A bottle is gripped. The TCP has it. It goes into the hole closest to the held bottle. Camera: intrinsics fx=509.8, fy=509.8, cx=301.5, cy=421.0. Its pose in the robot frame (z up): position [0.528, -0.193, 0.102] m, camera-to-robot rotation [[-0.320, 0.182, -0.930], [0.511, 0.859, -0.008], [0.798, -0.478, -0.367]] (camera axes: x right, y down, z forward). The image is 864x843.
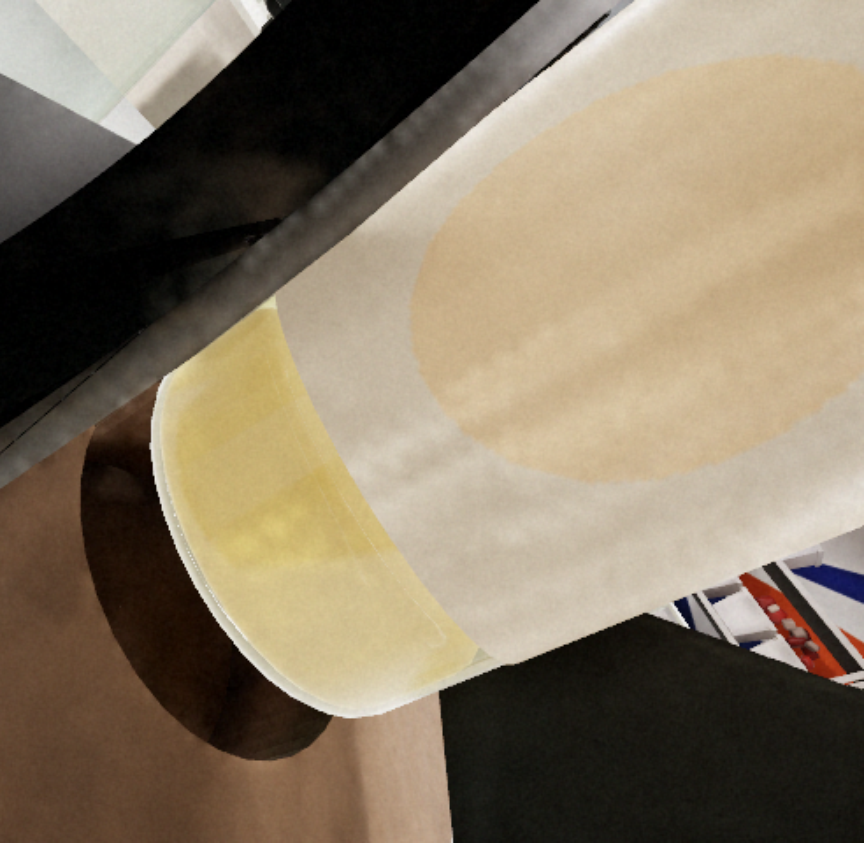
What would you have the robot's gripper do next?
Tilt the bottle's rear end 3° toward the bottom of the picture and 3° nearer to the camera, pivoting on its leading end. Then push it straight in.
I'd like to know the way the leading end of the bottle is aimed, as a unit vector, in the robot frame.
[0.06, 0.04, -1.00]
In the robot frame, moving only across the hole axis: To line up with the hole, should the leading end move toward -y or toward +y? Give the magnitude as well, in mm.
0.4 mm +y
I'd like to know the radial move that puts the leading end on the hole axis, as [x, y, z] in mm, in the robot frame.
[-0.4, 0.4, 0.0]
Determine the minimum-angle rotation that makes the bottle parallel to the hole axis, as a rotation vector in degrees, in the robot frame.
[-2, 3, 0]
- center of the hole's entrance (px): (244, 542)
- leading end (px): (279, 522)
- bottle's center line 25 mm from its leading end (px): (399, 452)
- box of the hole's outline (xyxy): [80, 382, 347, 761]
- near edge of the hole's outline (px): (104, 615)
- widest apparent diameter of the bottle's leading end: 369 px
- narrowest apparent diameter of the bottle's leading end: 173 px
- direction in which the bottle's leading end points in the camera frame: [-0.80, 0.52, 0.31]
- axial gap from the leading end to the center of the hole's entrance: 8.8 mm
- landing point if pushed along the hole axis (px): (241, 541)
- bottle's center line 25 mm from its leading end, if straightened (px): (401, 458)
